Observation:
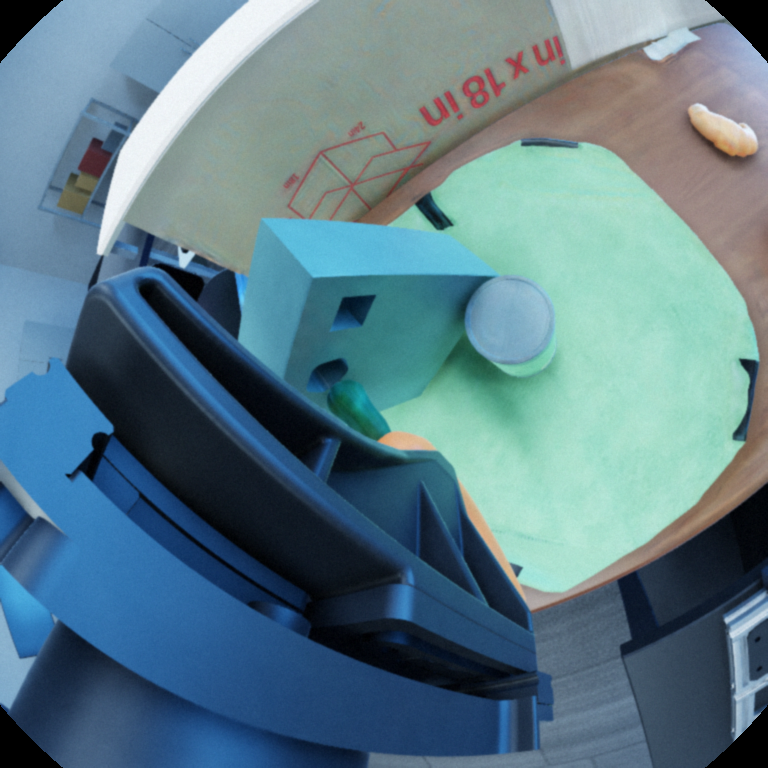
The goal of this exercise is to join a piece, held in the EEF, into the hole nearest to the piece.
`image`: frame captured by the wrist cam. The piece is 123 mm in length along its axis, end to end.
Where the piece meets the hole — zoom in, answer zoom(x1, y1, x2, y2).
zoom(260, 330, 410, 480)
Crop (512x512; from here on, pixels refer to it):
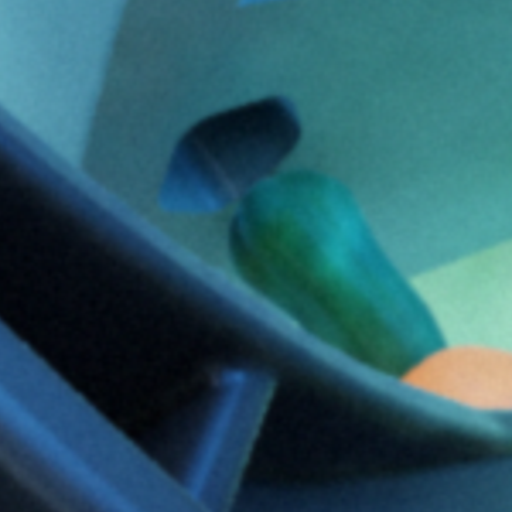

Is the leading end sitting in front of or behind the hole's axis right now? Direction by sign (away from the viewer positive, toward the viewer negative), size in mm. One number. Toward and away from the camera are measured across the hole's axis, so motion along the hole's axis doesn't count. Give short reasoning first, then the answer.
Leading end at (261, 194), hole at (230, 156)
Gap along the axis ≈ 3.2 mm
Pushed straight in, it lands at (248, 175)
Its miss has a component of 26.2 px away from the viewer
Scale that way ≈ 3.91 px/mm
Offset = 26.2 / 3.91 = 6.7 mm
So: 6.7

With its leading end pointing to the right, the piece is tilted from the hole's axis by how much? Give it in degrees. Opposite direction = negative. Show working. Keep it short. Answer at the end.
Leading end at (261, 194)
30 mm back along its center line: (411, 377)
If it were straight, that would be at (398, 379)
The difference has a component of 11.6 px to the right
At about 8.52 px/mm, that's 11.6 / 8.52 = 1.4 mm
Its tail end leans asin(1.4 / 30) = 3° that way, so its leading end points to the left
So: -3

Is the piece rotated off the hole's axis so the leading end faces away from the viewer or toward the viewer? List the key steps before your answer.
Leading end at (261, 194)
30 mm back along its center line: (411, 377)
If it were straight, that would be at (398, 379)
The difference has a component of 7.1 px away from the viewer
At about 2.36 px/mm, that's 7.1 / 2.36 = 3.0 mm
Its tail end leans asin(3.0 / 30) = 6° that way, so its leading end points toward the viewer
So: Toward

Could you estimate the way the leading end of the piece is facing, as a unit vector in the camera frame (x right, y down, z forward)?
[-0.63, -0.72, 0.29]
